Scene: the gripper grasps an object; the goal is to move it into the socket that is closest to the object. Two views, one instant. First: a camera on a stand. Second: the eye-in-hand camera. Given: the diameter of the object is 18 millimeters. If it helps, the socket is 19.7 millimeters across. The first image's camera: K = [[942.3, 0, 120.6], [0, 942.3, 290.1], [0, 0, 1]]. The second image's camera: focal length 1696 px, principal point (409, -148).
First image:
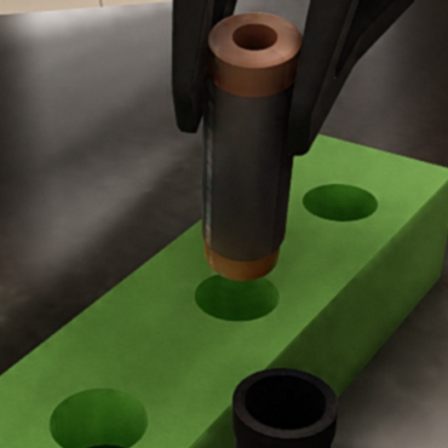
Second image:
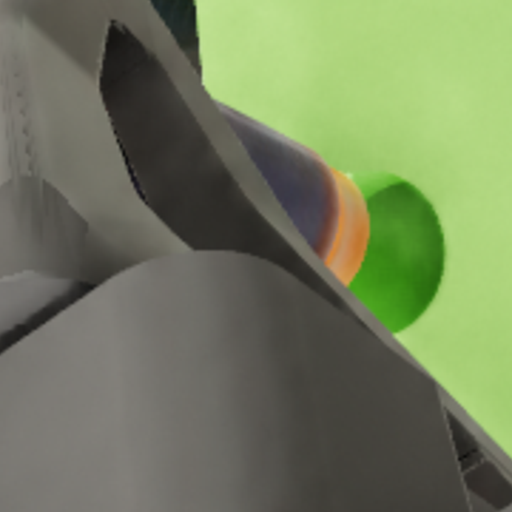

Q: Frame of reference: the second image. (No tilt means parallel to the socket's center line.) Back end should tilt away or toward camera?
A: toward
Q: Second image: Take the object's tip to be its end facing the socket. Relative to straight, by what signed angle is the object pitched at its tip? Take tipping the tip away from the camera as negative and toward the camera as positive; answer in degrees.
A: +11.6°
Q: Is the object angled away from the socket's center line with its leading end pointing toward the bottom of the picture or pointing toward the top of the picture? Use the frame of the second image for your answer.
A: down
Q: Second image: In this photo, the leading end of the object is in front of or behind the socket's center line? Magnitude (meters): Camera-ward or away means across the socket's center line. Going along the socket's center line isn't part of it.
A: 0.0022 m behind
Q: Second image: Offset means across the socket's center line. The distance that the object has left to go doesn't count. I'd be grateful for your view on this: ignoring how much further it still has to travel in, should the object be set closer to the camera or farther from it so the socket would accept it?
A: closer
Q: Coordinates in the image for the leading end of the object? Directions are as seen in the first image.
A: (241, 254)
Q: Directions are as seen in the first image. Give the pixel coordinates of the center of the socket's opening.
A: (236, 295)
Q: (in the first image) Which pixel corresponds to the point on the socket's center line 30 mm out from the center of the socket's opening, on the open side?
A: (239, 182)
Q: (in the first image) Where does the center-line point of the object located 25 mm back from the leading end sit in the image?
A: (246, 172)
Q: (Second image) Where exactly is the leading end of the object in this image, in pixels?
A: (308, 238)
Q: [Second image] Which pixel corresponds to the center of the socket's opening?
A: (366, 254)
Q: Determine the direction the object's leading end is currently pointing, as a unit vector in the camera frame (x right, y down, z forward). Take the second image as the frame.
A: [0.49, 0.41, 0.77]
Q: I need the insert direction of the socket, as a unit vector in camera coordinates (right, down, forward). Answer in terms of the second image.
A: [0.33, 0.26, 0.91]
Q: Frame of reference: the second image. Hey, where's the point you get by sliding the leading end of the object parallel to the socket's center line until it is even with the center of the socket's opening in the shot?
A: (350, 244)
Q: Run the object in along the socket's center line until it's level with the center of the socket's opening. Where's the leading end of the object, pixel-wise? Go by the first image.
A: (240, 301)
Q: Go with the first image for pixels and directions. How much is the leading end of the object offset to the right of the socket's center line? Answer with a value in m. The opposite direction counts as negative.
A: 0.0009
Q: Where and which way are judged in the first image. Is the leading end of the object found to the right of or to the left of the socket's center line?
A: right
